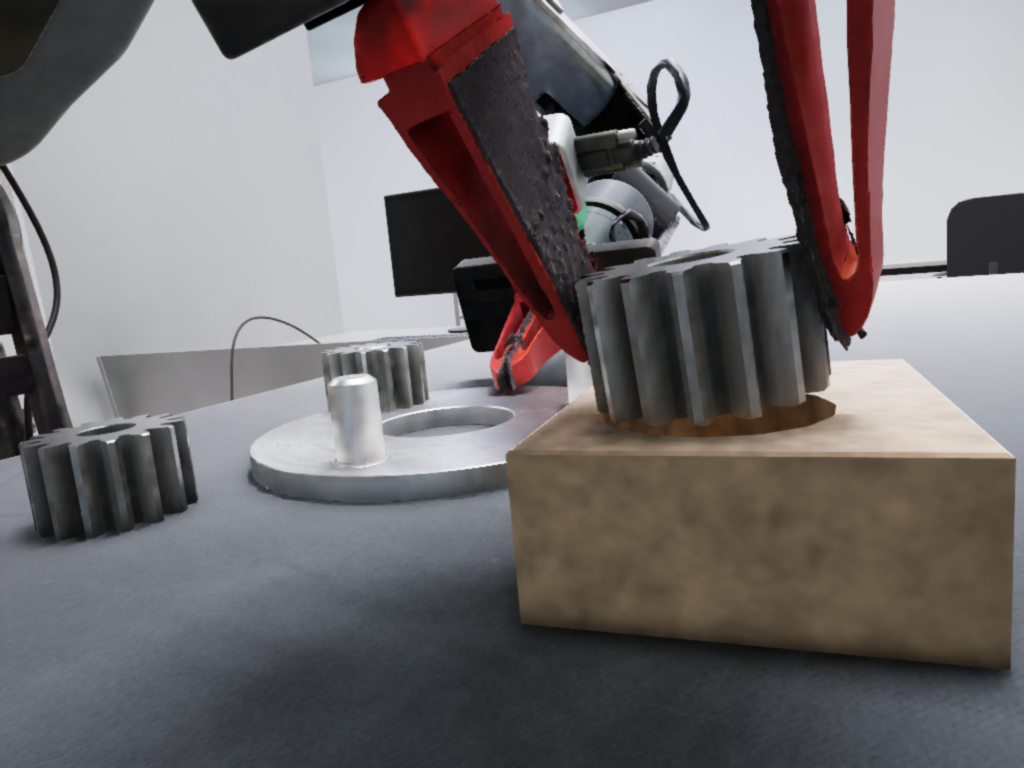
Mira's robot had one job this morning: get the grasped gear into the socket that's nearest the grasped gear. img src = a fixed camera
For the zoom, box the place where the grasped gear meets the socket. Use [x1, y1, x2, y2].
[540, 210, 930, 600]
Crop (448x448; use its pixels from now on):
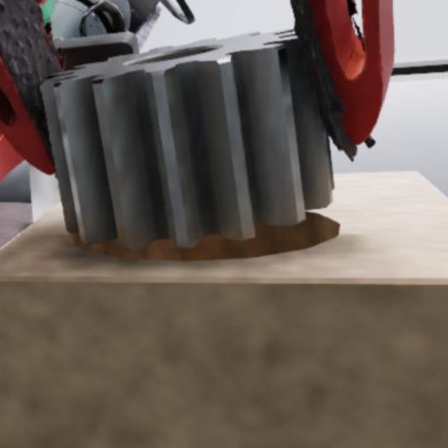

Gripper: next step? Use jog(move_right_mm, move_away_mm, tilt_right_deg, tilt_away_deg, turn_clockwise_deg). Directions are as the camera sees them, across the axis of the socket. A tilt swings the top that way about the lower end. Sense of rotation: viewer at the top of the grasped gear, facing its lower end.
jog(0.3, 2.3, 5, 5, 0)
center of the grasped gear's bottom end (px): [195, 208]
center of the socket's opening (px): [197, 228]
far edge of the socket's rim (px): [196, 204]
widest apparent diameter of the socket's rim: 274 px
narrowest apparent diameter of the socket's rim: 56 px
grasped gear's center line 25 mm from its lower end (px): [172, 56]
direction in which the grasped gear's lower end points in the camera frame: [0.20, 0.96, 0.21]
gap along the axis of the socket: 3.9 mm
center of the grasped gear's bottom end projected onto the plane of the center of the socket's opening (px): [196, 231]
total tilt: 7°
